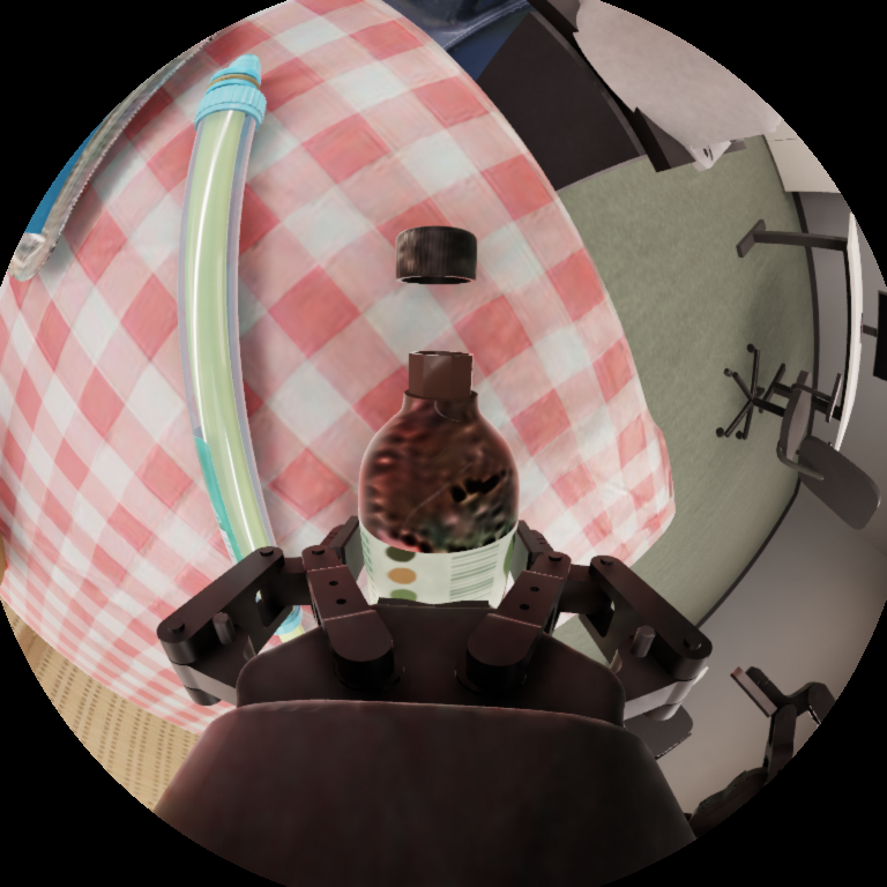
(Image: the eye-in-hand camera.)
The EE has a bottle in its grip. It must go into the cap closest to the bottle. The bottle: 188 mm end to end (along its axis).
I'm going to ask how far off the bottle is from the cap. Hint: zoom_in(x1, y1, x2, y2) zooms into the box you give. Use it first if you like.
zoom_in(280, 210, 630, 560)
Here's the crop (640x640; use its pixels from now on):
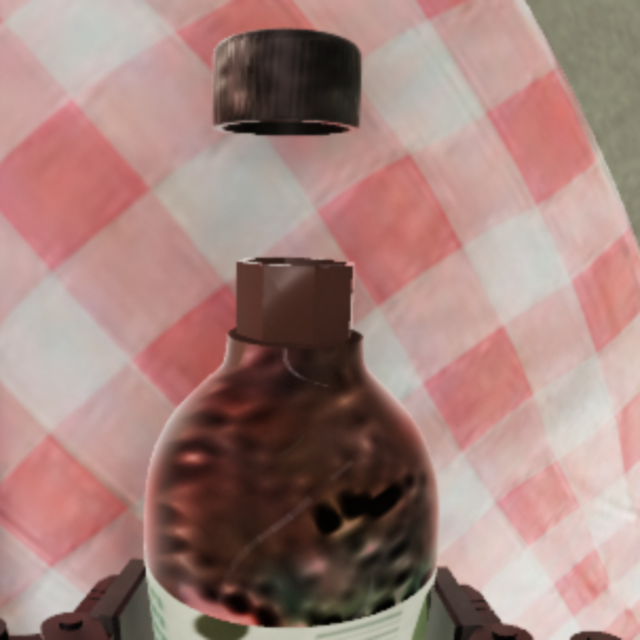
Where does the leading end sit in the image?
(297, 261)
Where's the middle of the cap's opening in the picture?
(286, 128)
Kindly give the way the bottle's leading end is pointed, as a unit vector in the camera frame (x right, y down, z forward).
[0.03, -0.94, -0.34]
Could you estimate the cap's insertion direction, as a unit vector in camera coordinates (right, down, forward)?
[0.02, -0.93, -0.38]
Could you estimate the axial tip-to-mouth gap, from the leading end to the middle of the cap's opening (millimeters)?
26 mm
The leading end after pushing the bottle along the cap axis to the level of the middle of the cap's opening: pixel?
(299, 126)
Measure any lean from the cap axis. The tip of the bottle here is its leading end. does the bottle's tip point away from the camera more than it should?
yes
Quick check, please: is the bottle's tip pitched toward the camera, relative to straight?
No
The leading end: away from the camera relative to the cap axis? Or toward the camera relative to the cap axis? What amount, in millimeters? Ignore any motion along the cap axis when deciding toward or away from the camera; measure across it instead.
Hard to tell from this view: somewhere between 10 mm toward and 5 mm away. I'd look again from closer, or from another side.
